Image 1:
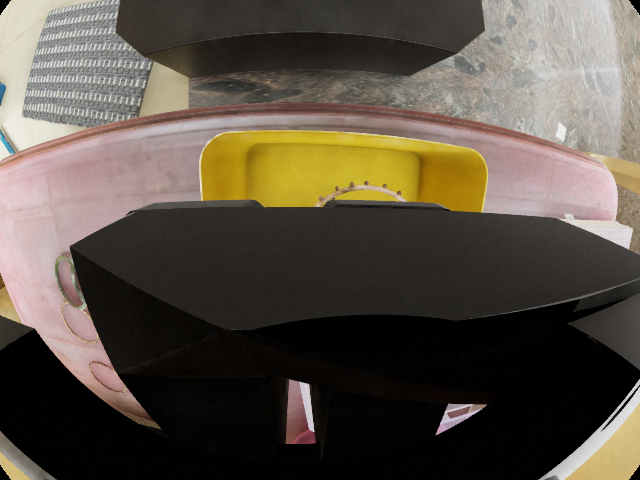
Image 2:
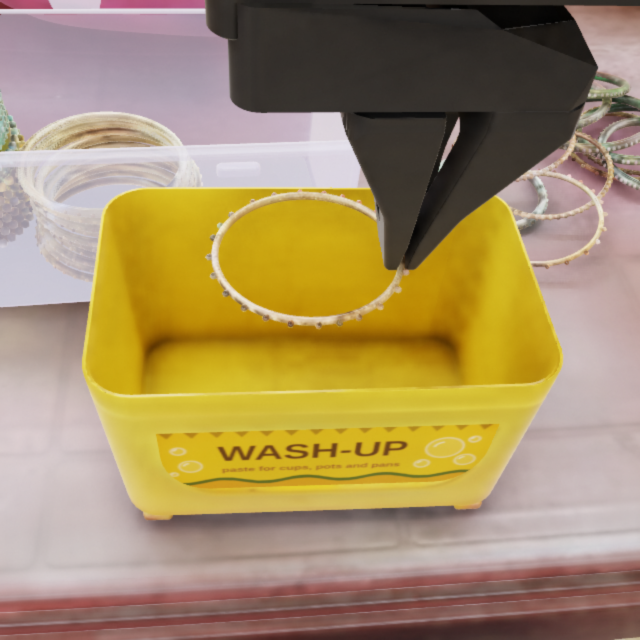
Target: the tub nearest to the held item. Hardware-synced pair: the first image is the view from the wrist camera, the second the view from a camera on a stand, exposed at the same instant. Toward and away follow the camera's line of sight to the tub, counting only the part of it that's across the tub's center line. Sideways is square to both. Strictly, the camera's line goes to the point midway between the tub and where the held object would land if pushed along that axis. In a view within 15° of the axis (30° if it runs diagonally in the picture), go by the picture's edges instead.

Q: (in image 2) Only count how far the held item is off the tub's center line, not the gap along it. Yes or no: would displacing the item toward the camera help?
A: Yes
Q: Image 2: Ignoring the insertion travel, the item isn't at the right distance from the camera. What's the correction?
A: Bring it closer to the camera.
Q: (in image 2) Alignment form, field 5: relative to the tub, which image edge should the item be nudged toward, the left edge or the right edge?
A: Right edge
